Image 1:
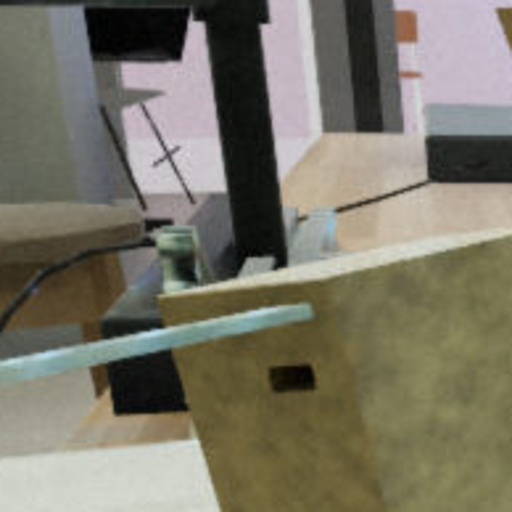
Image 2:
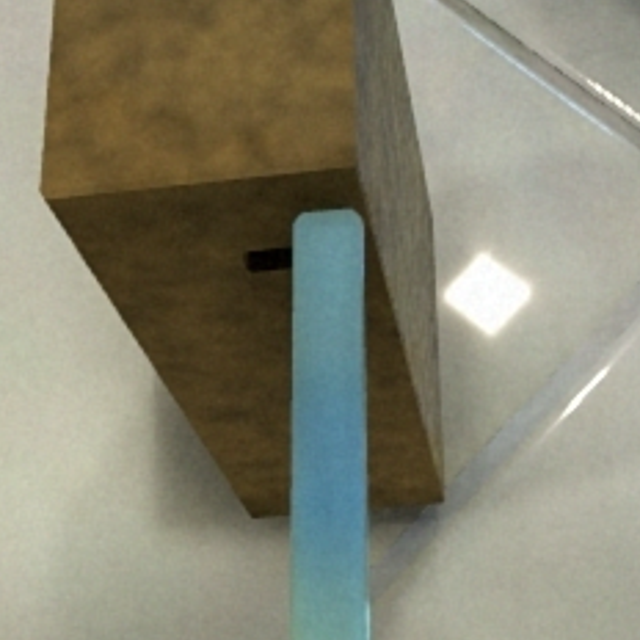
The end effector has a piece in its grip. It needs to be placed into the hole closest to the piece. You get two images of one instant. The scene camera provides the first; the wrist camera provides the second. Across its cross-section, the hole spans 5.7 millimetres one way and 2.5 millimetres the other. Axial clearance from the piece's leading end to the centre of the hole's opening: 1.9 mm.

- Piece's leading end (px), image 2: [328, 216]
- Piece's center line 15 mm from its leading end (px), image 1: [145, 347]
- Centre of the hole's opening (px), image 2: [281, 259]
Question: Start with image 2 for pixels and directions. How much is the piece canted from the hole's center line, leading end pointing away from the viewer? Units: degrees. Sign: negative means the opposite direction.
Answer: 1
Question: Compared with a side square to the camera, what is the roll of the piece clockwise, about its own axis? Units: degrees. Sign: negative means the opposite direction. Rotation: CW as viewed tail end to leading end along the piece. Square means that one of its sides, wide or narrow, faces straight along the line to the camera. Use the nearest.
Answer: -11
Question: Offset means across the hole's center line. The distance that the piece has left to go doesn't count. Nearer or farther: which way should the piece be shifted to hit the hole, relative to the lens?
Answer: Farther
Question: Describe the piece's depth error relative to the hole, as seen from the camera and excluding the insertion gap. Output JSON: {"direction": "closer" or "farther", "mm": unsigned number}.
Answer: {"direction": "closer", "mm": 7.4}
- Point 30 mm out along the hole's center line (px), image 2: [280, 638]
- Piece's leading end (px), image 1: [296, 311]
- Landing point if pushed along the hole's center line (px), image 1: [312, 307]
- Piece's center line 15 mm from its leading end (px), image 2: [328, 408]
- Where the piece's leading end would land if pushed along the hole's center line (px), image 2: [328, 193]
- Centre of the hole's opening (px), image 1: [291, 378]
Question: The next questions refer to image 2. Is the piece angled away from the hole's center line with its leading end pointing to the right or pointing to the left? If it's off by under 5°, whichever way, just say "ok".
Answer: ok
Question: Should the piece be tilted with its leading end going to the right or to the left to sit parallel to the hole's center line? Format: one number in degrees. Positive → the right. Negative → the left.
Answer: -1
